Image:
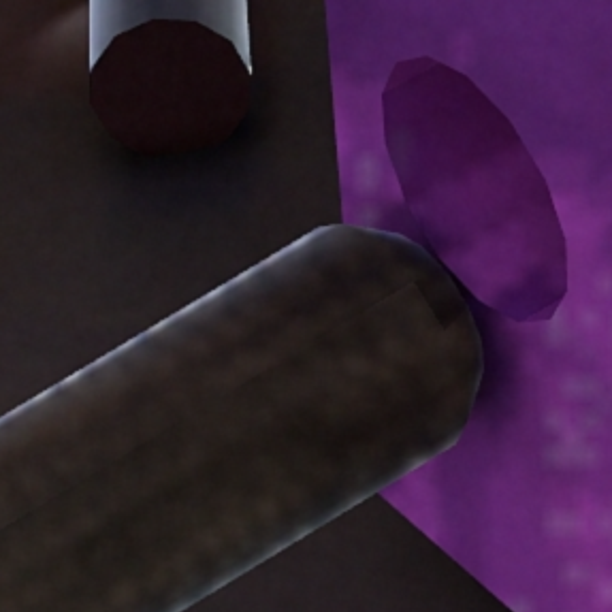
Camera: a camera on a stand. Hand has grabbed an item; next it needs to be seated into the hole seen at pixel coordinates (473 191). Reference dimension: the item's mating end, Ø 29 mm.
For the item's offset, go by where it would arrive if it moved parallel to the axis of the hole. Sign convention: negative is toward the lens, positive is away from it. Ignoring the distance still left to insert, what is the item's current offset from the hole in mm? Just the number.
19

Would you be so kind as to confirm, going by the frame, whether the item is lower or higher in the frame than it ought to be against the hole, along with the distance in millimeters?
Lower, 9 mm
